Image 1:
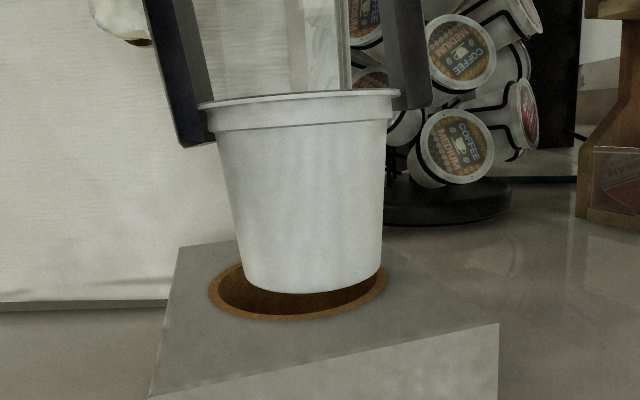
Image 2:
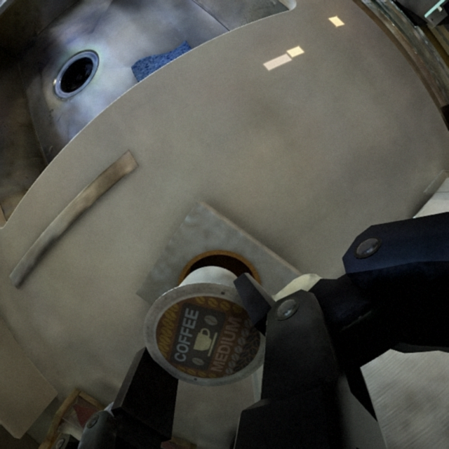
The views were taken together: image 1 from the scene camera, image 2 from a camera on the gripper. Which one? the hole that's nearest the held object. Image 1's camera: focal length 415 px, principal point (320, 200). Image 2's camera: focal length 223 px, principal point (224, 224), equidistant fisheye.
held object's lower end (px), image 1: (312, 267)
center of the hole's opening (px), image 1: (297, 277)
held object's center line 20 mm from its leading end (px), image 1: (306, 195)
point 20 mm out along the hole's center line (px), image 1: (292, 207)
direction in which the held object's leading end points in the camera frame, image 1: [0.07, 0.98, 0.18]
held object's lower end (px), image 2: (212, 296)
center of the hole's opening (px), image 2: (219, 291)
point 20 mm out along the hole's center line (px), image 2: (217, 306)
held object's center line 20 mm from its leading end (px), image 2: (210, 313)
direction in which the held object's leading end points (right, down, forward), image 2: [-0.01, -0.10, 0.99]
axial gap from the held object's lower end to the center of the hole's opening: 3 mm
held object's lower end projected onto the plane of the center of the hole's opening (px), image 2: (212, 294)
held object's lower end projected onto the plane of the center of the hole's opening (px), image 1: (313, 277)
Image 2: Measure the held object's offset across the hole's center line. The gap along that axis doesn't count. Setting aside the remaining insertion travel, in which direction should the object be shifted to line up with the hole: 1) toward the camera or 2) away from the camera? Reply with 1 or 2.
1
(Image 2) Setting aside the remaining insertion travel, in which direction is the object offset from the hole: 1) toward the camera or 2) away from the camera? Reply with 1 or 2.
2
